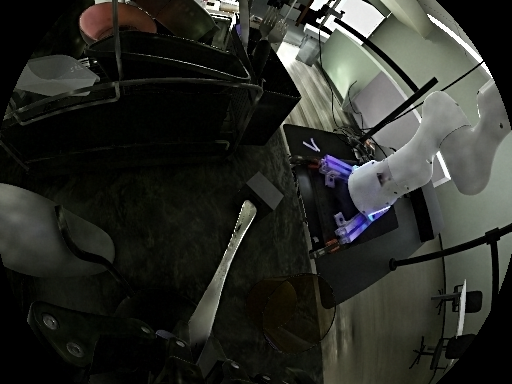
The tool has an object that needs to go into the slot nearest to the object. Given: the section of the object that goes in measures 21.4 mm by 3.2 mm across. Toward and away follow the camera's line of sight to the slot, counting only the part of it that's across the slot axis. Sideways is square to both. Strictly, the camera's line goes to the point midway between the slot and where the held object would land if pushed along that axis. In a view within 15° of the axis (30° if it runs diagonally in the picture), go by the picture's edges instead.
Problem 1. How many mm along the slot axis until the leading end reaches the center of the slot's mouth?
12.5 mm

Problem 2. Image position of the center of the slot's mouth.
[255, 200]

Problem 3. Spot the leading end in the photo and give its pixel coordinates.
[251, 203]

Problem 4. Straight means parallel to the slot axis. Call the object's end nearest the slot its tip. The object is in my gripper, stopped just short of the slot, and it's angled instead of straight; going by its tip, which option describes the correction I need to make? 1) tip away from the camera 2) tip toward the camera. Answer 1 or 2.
2

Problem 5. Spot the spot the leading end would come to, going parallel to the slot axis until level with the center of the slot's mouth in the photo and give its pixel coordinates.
[256, 198]

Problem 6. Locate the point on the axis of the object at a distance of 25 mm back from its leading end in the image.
[246, 215]

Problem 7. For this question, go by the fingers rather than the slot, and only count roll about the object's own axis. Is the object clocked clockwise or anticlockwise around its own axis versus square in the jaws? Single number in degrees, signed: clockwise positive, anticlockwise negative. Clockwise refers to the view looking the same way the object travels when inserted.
+10.3

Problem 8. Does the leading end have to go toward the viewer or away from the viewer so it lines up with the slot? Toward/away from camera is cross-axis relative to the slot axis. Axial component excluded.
Away

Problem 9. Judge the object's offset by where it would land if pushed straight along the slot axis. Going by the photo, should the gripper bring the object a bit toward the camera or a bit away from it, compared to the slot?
A bit away from the camera, 3.1 mm.

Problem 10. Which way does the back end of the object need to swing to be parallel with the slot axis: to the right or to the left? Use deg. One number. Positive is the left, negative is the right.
+10.9

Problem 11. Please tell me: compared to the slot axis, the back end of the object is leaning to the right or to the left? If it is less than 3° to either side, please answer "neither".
Right

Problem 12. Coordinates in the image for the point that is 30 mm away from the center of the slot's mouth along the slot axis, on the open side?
[244, 212]
